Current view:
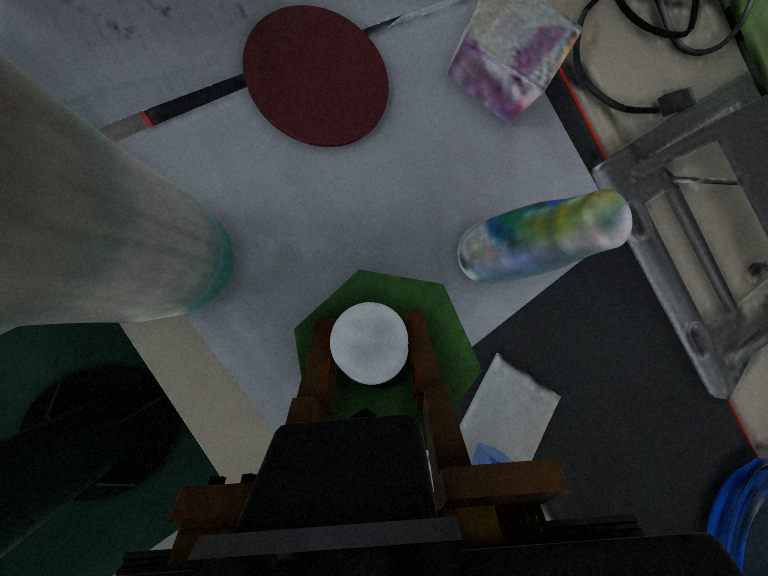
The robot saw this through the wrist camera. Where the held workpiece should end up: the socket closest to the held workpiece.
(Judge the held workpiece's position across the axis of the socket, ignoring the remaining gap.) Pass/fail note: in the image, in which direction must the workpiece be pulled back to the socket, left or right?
Right
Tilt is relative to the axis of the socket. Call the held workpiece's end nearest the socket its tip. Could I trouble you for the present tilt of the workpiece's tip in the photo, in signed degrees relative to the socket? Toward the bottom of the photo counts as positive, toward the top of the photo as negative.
-4°
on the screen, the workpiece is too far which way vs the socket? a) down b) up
a
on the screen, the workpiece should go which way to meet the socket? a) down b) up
b
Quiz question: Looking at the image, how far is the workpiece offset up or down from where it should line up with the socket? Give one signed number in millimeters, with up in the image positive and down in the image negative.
-1.1 mm
